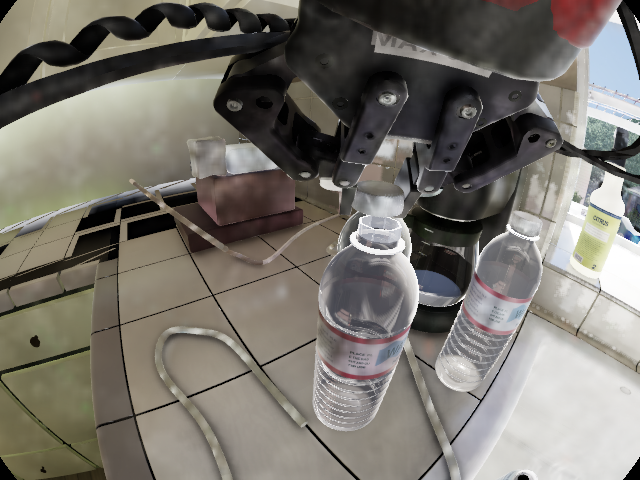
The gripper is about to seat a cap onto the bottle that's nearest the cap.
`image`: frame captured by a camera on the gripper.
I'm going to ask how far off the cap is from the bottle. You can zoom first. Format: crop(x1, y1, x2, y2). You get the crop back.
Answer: crop(330, 160, 430, 260)
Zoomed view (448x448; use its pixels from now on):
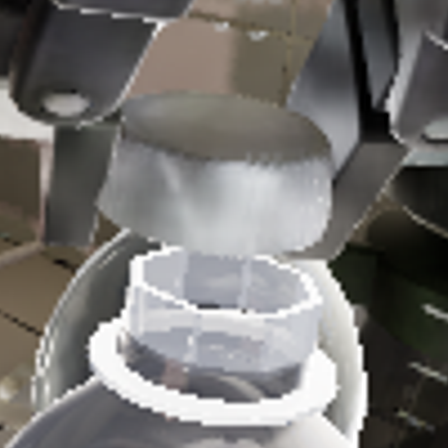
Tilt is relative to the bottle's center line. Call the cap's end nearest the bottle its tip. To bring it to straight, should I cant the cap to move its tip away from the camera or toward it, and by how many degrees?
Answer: Tip toward the camera, 4°
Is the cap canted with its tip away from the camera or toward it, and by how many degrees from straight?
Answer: Tip away from the camera, 4°
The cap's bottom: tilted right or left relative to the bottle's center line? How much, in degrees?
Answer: 0°
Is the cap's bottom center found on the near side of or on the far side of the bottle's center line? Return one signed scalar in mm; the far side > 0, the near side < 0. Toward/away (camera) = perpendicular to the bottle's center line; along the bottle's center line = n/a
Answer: +8.2
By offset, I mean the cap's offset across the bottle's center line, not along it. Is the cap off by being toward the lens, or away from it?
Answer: Away from the lens, 8.2 mm.
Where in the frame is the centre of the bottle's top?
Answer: [225, 278]
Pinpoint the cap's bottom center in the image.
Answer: [210, 207]
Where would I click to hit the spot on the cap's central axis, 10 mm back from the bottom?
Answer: [219, 134]
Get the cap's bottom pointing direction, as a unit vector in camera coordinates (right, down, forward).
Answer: [-0.03, 0.86, 0.50]
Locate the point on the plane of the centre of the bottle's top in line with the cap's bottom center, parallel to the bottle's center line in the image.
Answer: [204, 253]
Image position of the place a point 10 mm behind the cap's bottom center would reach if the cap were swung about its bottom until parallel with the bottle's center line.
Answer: [219, 132]
